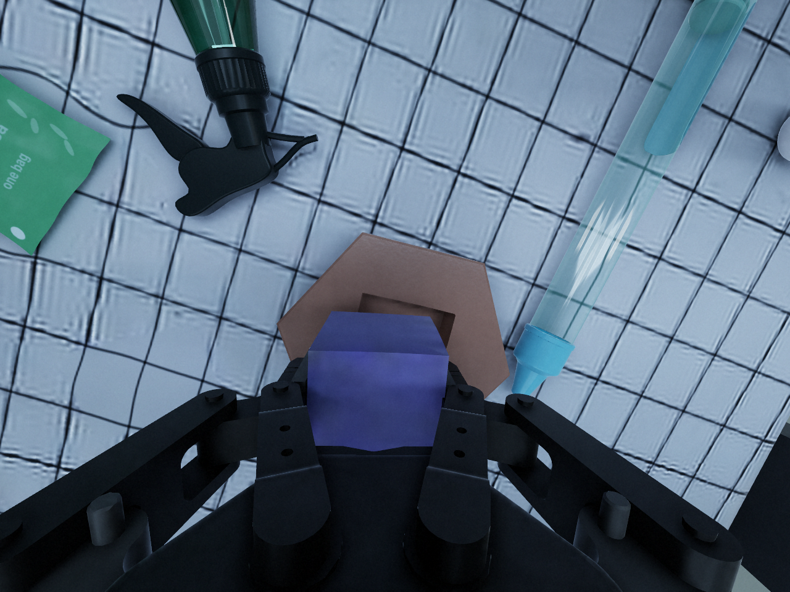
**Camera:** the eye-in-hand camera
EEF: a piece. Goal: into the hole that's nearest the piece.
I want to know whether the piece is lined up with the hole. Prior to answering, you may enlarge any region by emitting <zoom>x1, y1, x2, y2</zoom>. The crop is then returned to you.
<zoom>240, 260, 500, 520</zoom>
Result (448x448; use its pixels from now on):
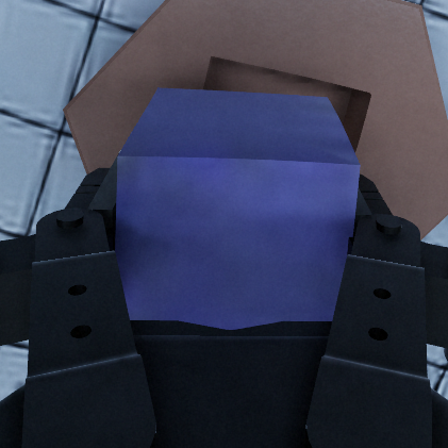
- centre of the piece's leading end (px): [238, 175]
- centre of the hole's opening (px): [271, 156]
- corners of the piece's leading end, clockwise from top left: [157, 87], [328, 96], [312, 255], [152, 249]
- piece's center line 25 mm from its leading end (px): [239, 216]
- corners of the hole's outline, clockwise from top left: [211, 54], [373, 92], [327, 249], [172, 217]
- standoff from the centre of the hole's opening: 21 mm
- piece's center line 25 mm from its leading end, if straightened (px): [239, 213]
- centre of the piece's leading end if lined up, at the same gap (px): [276, 181]
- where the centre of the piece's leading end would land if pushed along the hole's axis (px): [237, 150]
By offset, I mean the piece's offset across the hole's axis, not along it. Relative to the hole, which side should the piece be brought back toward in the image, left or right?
Right
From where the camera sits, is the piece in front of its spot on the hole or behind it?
in front
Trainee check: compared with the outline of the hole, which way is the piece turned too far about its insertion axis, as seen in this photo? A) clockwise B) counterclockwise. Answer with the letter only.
B
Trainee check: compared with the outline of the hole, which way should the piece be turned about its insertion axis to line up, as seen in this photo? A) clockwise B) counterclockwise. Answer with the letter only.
A
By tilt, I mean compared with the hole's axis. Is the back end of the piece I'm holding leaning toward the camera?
No.
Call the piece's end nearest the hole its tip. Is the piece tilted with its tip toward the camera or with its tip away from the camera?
It's tilted 2° with its tip toward the camera.
